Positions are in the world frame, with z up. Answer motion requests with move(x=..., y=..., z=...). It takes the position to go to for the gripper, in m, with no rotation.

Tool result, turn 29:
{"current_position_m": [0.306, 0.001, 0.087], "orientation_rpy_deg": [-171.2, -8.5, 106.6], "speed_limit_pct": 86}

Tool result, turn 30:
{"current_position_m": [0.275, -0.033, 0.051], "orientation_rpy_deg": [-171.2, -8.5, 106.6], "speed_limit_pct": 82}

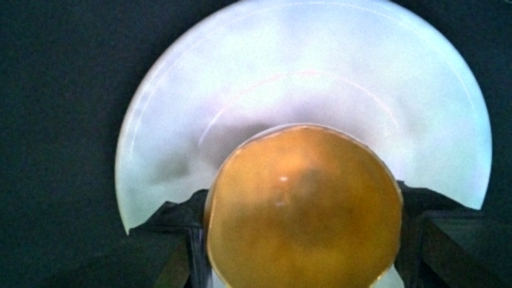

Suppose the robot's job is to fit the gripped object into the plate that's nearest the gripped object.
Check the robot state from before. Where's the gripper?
[0.275, -0.033, 0.051]

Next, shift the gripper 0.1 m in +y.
move(x=0.275, y=0.067, z=0.051)
